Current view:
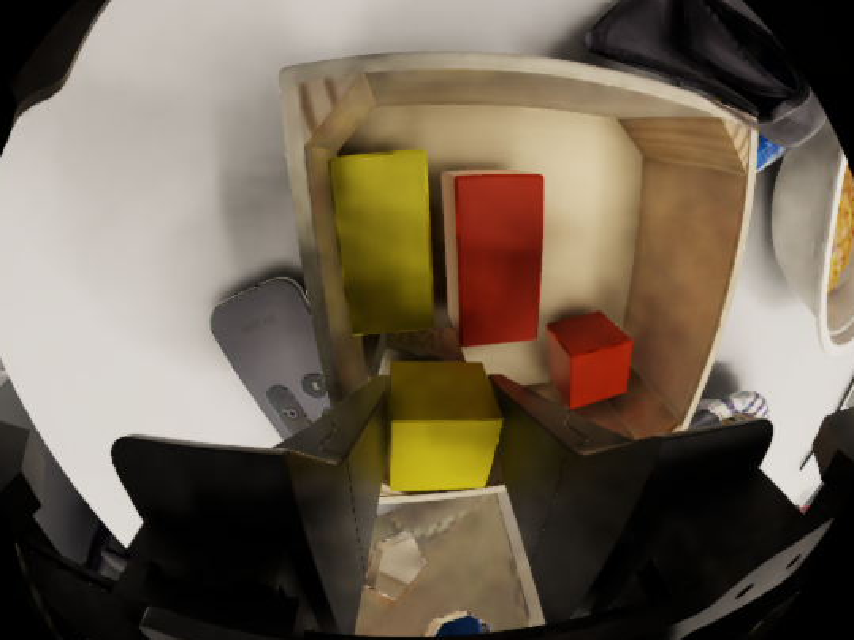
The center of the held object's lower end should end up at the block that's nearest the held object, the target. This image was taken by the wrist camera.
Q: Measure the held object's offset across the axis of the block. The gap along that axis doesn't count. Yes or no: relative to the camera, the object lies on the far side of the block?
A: No
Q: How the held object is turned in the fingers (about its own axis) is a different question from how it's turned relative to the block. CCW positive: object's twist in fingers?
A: -3.1°
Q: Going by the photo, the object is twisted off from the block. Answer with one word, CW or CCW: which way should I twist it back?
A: CW
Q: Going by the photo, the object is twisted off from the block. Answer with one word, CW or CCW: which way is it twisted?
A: CCW
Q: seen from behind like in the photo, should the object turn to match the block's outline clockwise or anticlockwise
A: clockwise
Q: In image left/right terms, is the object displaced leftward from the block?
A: No
